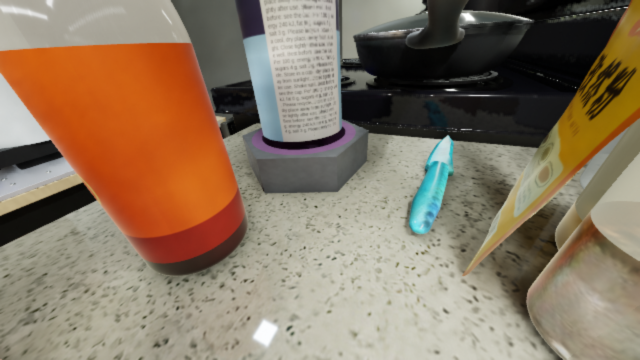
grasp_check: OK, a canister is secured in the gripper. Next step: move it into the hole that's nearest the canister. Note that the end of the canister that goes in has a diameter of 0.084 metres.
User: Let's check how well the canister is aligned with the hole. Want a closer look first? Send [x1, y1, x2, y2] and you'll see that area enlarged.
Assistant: [180, 0, 450, 270]
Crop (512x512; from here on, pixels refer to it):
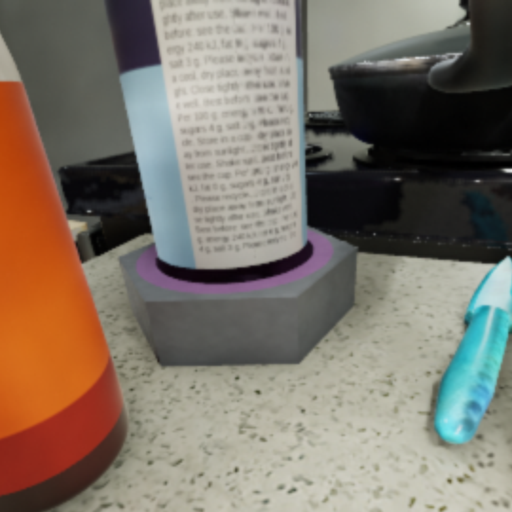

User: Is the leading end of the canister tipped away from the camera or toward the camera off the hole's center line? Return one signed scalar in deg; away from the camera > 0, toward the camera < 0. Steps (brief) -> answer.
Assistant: If it were straight, the canister would be seen about 72° from end-on
It's seen about 74° from end-on
Its upper end leans 74 - 72 = 2° away from the camera, so its leading end points toward the camera
Answer: -2
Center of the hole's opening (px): (235, 251)
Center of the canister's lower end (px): (232, 243)
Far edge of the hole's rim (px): (232, 228)
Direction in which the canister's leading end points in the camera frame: [0.07, 0.87, 0.49]
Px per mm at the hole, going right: 1.8
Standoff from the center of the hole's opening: 4.1 mm
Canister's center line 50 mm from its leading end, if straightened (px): (222, 146)
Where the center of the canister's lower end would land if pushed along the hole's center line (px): (233, 250)
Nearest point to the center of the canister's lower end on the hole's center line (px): (234, 244)
